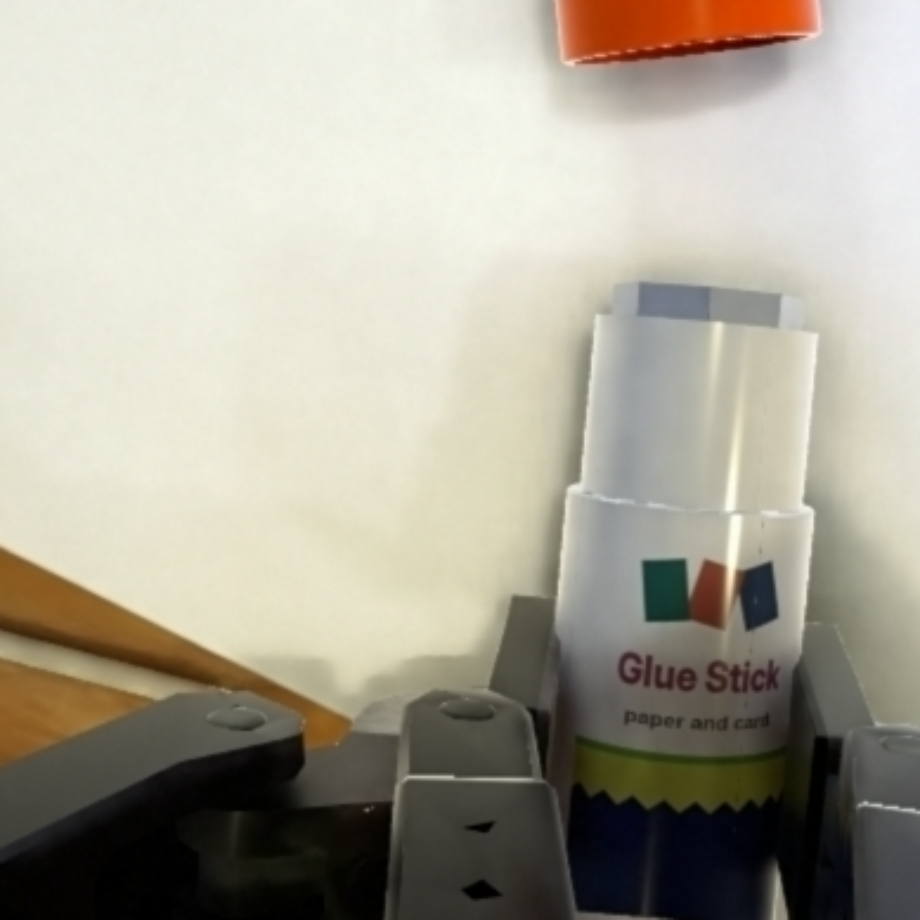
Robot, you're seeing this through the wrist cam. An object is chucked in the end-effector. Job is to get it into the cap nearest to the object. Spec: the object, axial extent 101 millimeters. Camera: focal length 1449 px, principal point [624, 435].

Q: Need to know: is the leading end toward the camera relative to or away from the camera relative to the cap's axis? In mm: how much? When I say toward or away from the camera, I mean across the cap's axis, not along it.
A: Can't tell exactly from this view: probably between 4 mm toward and 18 mm away. I'd look again from closer, or from another side.

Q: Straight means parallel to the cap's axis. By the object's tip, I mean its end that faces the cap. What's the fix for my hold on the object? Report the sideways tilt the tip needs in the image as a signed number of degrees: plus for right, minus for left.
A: -10.8°

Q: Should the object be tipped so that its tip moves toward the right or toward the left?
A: Its tip should move toward the left.

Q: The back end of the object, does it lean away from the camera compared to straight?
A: No

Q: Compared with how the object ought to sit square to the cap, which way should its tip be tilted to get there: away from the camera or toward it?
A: Toward it

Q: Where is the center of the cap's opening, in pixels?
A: [690, 49]

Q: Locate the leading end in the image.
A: [709, 291]

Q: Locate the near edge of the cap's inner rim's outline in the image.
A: [690, 43]

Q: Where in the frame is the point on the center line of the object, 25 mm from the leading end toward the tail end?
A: [688, 517]

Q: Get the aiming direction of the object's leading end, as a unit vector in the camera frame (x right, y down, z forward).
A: [0.09, -0.99, -0.05]

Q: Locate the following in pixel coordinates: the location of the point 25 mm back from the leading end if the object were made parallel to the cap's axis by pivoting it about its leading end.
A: [730, 510]

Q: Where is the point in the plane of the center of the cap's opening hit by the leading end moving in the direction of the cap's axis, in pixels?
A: [686, 49]
